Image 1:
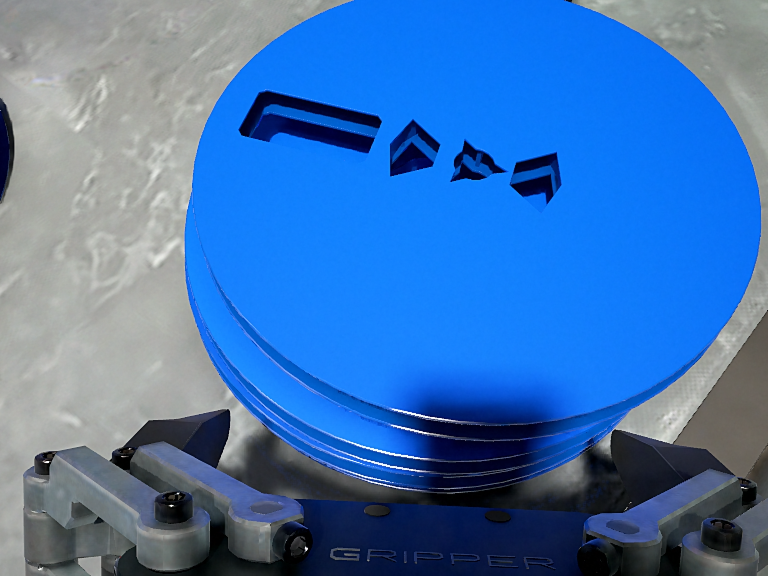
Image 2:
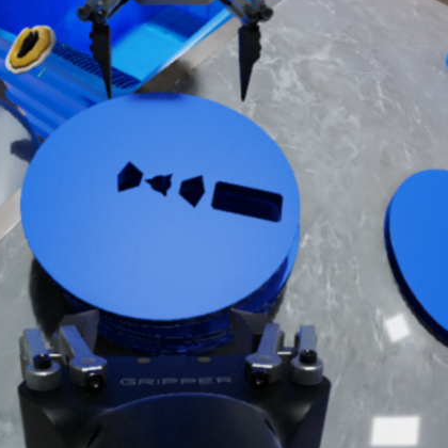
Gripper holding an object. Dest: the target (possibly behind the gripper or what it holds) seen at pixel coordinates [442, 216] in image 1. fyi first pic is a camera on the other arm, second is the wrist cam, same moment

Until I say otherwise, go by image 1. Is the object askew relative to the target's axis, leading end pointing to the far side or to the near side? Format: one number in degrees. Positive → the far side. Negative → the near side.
-1
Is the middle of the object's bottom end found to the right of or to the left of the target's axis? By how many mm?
Right, 8 mm
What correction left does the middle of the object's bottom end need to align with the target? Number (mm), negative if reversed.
+8
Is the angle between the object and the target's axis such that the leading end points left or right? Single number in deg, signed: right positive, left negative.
0
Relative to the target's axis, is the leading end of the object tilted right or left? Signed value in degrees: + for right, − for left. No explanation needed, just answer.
0
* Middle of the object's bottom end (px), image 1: [470, 187]
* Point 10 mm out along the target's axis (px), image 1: [444, 198]
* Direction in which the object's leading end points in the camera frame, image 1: [-0.01, 0.54, 0.84]
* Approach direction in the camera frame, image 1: [-0.02, 0.53, 0.85]
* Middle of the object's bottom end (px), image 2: [160, 194]
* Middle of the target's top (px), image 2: [172, 210]
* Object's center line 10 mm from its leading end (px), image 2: [160, 185]
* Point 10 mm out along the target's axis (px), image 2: [172, 201]
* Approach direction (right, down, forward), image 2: [0.03, 0.54, 0.84]
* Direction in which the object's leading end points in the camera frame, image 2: [0.03, 0.53, 0.85]
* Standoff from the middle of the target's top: 17 mm
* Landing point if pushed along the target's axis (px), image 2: [160, 209]
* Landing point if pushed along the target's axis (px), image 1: [465, 218]
